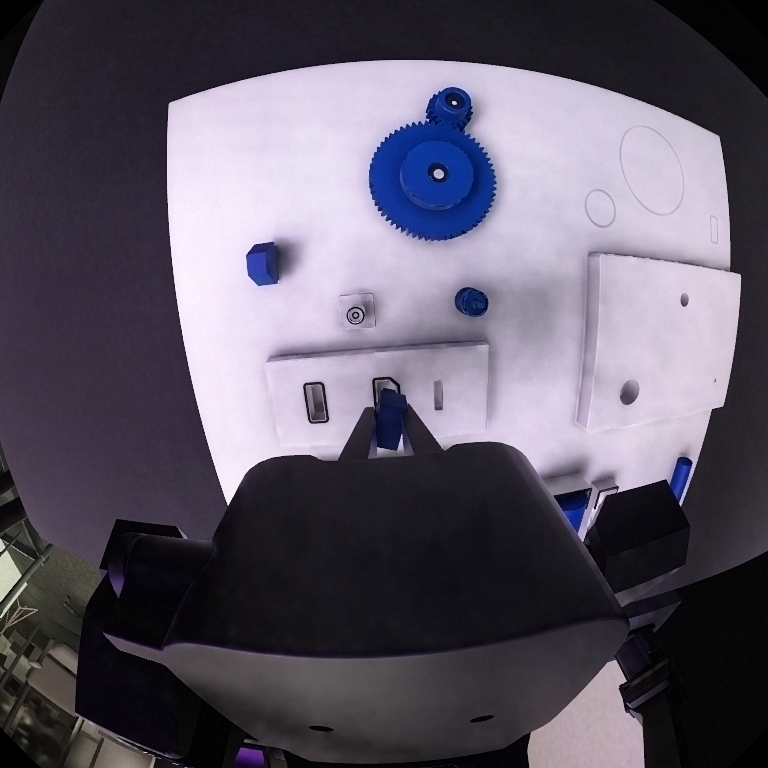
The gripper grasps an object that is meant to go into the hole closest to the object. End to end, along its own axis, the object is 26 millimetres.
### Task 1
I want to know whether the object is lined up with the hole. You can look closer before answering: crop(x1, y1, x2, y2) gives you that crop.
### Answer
crop(330, 350, 430, 450)
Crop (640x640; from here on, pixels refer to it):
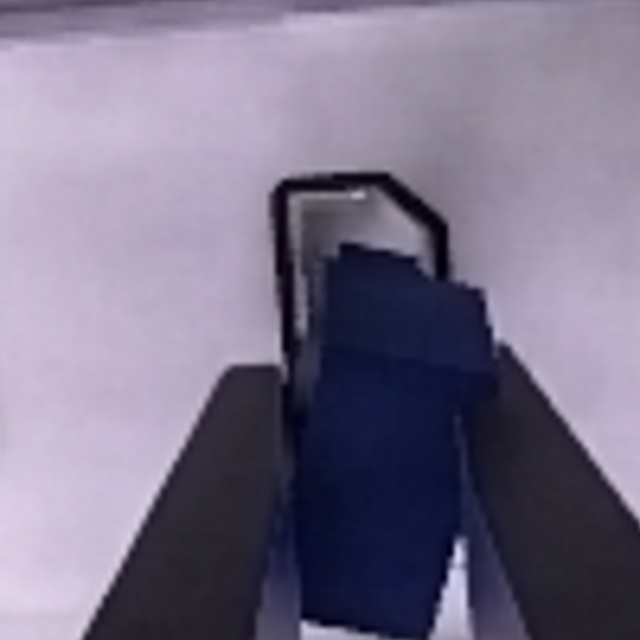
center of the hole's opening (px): (366, 305)
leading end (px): (366, 347)
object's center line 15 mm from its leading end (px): (372, 429)
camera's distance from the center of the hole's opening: 18.3 cm
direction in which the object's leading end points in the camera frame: [-0.02, -0.34, 0.94]
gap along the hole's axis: 6.8 mm
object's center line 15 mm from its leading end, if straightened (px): (374, 425)

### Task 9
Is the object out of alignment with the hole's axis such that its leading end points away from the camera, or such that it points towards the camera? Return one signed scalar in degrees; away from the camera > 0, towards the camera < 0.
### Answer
-1.0

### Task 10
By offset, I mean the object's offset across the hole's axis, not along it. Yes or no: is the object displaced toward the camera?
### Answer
No

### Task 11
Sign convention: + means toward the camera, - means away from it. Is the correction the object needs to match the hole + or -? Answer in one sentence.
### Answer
The correction is +.
